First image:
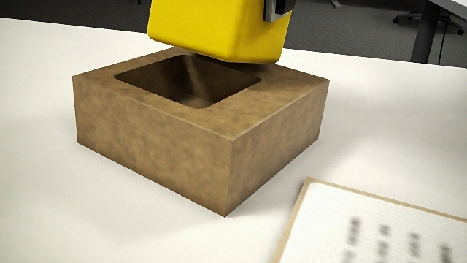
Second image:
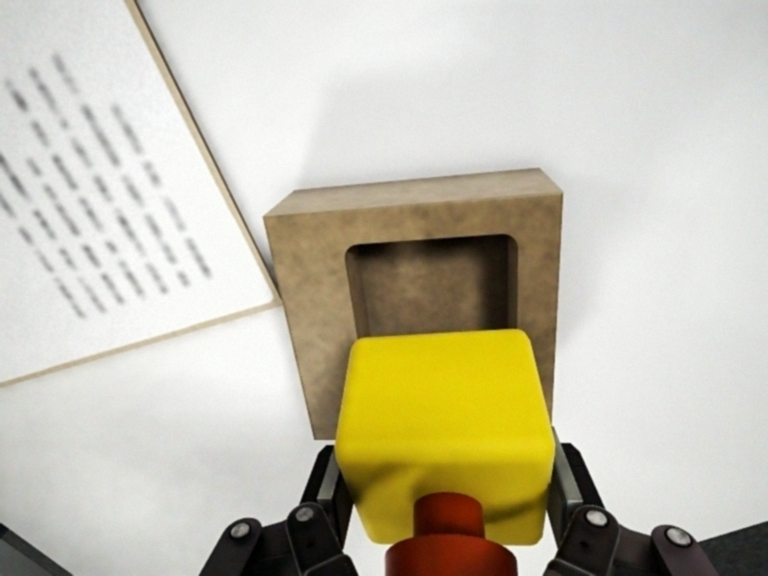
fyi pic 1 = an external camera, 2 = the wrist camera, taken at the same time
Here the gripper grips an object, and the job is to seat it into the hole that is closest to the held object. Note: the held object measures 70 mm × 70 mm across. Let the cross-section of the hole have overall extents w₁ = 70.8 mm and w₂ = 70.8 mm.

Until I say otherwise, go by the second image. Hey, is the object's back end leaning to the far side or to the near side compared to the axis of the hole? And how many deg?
Far side, 14°
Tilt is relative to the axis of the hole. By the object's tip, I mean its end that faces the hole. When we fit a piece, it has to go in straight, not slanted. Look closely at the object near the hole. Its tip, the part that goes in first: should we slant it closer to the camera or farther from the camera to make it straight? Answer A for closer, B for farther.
B
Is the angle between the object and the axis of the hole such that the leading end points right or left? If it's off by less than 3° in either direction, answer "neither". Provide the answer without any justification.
neither
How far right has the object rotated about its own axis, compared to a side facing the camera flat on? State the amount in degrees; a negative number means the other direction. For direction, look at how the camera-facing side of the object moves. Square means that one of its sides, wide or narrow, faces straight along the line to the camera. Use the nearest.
-3
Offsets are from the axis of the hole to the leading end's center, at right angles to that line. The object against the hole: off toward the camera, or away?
away
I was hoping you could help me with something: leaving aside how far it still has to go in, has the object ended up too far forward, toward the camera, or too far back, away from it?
back
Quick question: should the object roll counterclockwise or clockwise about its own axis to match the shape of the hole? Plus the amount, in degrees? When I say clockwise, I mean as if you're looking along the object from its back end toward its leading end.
Clockwise, 1°
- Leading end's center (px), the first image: (214, 52)
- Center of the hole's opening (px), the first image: (190, 77)
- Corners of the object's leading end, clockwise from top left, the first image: (146, 39), (203, 44), (277, 65), (229, 63)
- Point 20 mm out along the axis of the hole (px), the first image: (191, 47)
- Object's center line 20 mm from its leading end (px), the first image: (220, 23)
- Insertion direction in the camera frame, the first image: [-0.09, 0.89, 0.46]
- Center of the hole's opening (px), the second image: (433, 316)
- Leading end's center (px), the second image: (442, 383)
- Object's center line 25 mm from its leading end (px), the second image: (444, 433)
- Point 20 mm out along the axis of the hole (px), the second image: (433, 340)
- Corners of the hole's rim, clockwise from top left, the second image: (342, 245), (518, 232), (516, 380), (364, 384)
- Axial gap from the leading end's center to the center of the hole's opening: 10.2 mm
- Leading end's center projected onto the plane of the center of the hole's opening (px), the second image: (442, 369)
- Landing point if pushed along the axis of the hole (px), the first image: (213, 67)
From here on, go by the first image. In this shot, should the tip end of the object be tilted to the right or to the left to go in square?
It should be tilted to the right.
